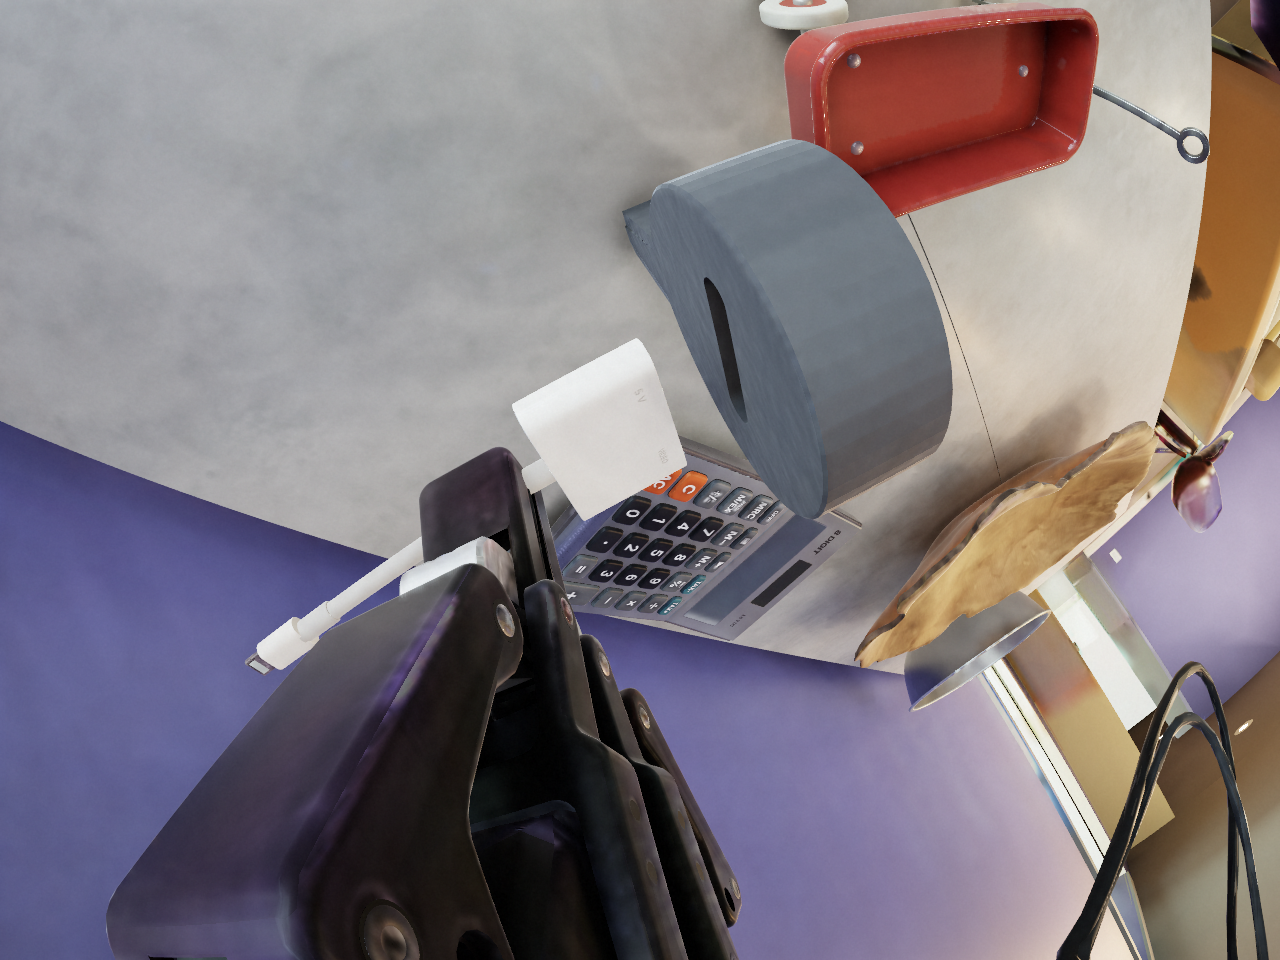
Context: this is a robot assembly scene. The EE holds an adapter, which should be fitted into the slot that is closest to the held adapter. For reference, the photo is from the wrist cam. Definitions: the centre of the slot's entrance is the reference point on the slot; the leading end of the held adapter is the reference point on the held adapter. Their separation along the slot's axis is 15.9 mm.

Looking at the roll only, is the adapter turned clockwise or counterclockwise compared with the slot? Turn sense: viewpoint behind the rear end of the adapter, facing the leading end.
Clockwise

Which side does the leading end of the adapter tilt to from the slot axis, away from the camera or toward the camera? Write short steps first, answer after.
If it were straight, the adapter would be seen about 84° from end-on
It's seen about 82° from end-on
Its rear end leans 84 - 82 = 2° toward the camera, so its leading end points away from the camera
Final answer: Away

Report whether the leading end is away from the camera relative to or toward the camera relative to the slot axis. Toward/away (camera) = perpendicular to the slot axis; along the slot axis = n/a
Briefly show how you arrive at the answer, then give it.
Leading end at [664, 407], slot at [727, 356]
Gap along the axis ≈ 15.9 mm
Pushed straight in, it lands at [733, 374]
Its miss has a component of 2.5 px away from the camera
Scale that way ≈ 1.13 px/mm
Offset = 2.5 / 1.13 = 2.2 mm
Final answer: Away

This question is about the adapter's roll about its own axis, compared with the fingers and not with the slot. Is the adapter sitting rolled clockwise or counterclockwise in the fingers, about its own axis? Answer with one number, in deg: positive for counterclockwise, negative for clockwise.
-4

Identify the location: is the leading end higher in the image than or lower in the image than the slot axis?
Lower

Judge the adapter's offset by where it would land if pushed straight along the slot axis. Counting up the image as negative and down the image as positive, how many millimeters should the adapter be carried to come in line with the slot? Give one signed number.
-3.9 mm

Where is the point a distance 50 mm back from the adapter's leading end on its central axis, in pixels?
[449, 524]

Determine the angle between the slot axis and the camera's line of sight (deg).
76°

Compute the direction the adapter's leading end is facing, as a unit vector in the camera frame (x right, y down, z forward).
[0.88, -0.48, 0.05]
